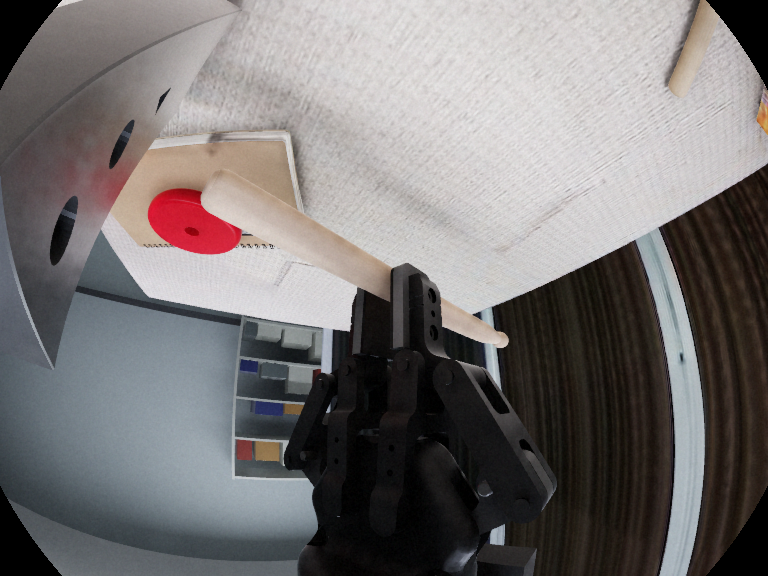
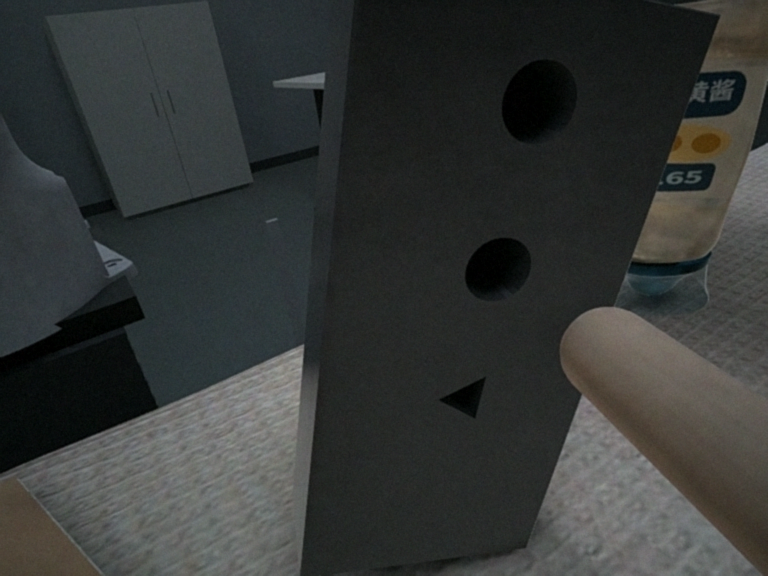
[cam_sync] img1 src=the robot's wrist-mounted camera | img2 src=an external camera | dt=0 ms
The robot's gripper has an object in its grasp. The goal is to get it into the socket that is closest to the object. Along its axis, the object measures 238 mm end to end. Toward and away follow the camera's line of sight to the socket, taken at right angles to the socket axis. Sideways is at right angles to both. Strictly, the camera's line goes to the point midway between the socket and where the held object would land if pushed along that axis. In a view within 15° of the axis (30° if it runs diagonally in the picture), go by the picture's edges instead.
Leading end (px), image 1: [206, 184]
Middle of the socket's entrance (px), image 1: [121, 144]
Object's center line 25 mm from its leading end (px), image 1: [270, 217]
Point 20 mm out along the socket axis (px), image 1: [173, 168]
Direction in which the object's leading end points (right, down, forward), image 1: [-0.66, -0.33, -0.68]
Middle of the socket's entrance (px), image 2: [498, 270]
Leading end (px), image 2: [588, 337]
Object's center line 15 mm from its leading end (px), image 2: [650, 386]
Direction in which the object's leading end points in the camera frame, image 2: [-0.23, -0.38, 0.89]
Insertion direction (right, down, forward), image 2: [-0.23, -0.43, 0.87]
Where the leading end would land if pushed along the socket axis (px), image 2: [504, 263]
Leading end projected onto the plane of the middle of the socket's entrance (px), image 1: [120, 144]
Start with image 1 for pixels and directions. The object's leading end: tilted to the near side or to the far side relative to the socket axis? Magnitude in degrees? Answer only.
Far side, 2°
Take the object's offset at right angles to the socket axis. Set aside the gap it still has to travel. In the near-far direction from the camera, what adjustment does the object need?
Move it farther from the camera.
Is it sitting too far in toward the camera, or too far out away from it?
Too far in toward the camera
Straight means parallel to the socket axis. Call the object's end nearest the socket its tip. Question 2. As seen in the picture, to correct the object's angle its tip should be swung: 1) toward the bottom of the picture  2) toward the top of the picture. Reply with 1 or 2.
1
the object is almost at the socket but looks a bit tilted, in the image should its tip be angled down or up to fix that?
its tip should be angled down.
